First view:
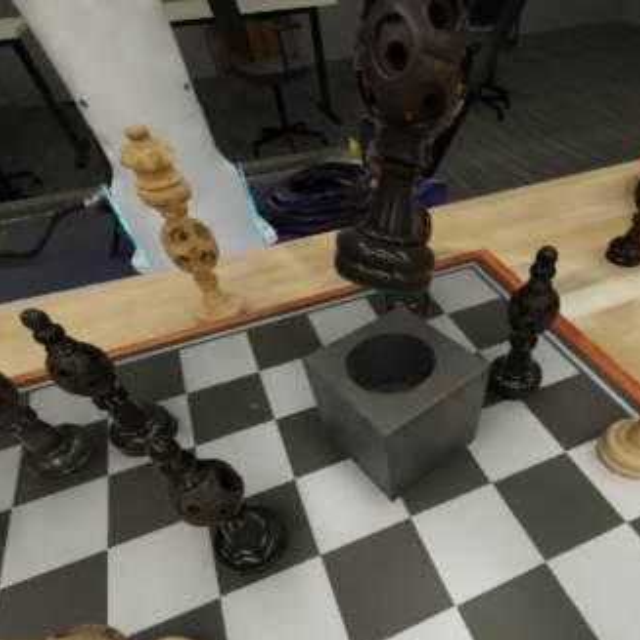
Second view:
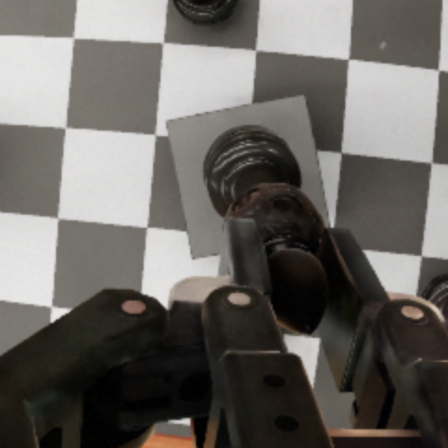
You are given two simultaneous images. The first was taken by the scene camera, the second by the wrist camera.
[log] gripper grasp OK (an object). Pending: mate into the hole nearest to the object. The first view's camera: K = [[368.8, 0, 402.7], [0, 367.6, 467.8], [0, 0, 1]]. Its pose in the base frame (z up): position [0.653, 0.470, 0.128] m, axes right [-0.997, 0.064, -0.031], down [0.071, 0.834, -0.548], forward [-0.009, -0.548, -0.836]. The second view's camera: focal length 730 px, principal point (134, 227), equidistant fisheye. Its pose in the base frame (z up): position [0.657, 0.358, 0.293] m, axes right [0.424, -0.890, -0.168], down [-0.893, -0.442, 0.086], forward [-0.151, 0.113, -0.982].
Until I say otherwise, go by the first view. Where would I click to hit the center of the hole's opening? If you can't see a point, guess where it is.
(390, 361)
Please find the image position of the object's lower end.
(382, 279)
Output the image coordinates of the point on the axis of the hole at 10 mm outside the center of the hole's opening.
(388, 338)
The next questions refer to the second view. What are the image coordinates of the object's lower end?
(250, 172)
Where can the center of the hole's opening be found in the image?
(250, 173)
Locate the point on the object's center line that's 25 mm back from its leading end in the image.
(261, 204)
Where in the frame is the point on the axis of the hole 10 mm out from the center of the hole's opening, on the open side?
(250, 173)
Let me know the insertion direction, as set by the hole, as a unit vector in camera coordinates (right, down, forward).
[0.17, -0.09, 0.98]
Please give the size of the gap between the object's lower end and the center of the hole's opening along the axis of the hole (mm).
32 mm
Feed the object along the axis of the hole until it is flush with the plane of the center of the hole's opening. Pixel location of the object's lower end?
(251, 171)
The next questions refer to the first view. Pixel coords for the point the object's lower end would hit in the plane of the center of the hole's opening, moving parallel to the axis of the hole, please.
(389, 361)
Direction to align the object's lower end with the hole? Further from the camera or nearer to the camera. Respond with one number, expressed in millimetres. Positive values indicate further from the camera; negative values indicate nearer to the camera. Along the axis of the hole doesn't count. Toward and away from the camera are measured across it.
0
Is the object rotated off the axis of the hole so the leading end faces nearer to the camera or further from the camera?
Nearer
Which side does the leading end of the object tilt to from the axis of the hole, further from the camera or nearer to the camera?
Nearer
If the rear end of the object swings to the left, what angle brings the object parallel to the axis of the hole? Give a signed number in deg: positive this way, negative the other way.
15
